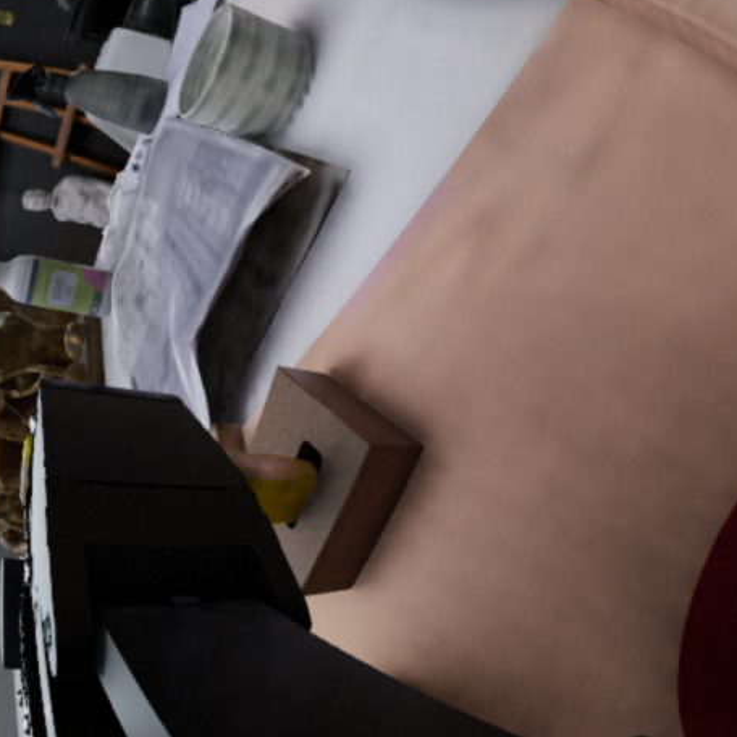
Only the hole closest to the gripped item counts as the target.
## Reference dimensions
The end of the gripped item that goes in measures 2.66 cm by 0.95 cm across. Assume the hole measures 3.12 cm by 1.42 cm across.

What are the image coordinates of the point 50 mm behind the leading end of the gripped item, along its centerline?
(161, 489)
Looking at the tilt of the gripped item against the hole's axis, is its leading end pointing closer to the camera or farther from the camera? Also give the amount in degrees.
closer, 3°
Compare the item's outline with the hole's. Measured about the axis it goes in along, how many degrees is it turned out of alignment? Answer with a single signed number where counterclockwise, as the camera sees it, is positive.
-7 degrees
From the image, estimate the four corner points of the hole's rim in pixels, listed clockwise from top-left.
(303, 437), (324, 457), (292, 532), (275, 509)
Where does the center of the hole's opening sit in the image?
(298, 485)
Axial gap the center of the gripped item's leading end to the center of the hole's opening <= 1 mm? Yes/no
yes
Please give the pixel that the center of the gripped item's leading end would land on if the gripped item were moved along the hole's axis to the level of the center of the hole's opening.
(306, 492)
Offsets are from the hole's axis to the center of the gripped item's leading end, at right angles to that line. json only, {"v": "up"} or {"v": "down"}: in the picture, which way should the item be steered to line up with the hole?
{"v": "up"}
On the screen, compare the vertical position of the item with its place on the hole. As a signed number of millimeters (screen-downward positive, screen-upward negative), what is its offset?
+2 mm
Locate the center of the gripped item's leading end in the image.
(304, 492)
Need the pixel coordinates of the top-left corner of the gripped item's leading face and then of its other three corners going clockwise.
(311, 458), (322, 475), (297, 524), (287, 507)
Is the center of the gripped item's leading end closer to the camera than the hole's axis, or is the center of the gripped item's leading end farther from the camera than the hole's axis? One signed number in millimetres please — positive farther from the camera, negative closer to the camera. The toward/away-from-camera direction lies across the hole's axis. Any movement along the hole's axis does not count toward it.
-5
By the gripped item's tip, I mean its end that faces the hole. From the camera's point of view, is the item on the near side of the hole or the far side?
The near side.
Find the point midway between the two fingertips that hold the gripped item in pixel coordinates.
(64, 474)
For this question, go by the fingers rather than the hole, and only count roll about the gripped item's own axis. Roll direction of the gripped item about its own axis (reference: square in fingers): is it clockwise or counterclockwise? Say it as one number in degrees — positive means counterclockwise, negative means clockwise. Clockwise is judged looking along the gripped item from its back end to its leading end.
-14
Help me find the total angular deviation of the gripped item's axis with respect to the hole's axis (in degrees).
3°
